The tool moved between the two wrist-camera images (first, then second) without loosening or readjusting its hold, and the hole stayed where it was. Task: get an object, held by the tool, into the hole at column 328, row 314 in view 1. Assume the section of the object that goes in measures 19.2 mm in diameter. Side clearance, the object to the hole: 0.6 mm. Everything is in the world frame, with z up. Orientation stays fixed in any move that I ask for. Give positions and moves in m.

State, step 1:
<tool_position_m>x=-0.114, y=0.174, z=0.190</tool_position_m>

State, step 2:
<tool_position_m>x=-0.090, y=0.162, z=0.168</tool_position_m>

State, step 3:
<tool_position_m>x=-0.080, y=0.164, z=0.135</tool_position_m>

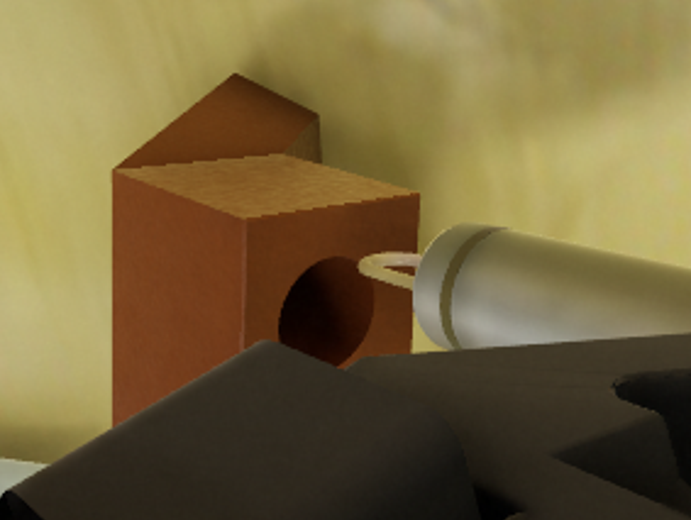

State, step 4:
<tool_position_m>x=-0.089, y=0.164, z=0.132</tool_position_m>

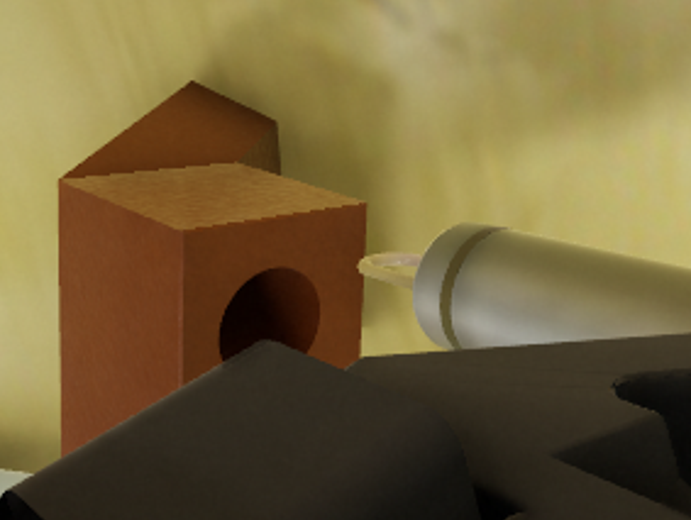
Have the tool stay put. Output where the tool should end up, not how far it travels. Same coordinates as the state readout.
x=-0.089, y=0.164, z=0.132

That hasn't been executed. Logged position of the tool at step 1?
x=-0.114, y=0.174, z=0.190
